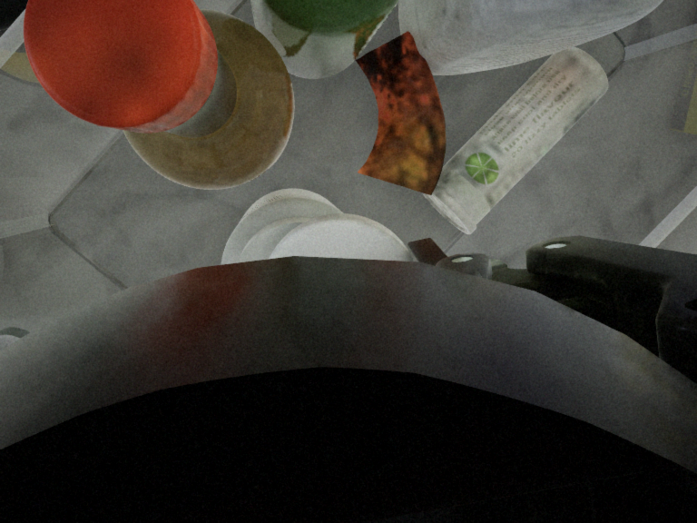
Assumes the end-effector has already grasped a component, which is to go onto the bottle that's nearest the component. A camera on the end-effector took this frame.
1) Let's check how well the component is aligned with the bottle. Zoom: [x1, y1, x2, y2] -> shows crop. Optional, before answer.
[160, 110, 550, 500]
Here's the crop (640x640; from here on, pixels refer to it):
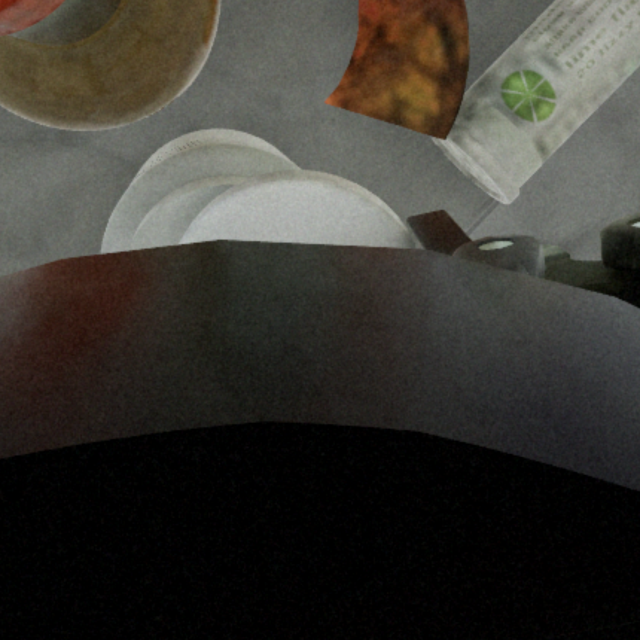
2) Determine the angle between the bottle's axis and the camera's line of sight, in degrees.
13
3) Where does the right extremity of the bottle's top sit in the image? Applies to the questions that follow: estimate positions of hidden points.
(338, 290)
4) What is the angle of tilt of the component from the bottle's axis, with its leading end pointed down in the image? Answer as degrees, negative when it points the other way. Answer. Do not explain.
-1
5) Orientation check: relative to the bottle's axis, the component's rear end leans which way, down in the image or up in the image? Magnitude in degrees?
1° down
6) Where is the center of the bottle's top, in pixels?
(229, 293)
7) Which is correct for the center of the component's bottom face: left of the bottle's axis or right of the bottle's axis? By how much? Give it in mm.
12.3 mm right
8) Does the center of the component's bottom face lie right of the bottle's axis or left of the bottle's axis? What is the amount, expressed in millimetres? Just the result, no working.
12.3 mm right
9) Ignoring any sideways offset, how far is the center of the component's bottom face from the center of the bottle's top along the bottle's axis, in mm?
Can't tell exactly from nearly end-on: roughly 0 to 19 mm. A side view would settle it.
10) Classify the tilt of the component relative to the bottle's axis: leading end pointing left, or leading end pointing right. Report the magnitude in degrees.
6° right
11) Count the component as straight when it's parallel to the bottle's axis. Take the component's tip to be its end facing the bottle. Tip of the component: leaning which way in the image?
Right
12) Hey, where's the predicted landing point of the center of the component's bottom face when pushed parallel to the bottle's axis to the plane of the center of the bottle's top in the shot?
(295, 292)
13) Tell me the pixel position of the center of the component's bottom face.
(297, 297)
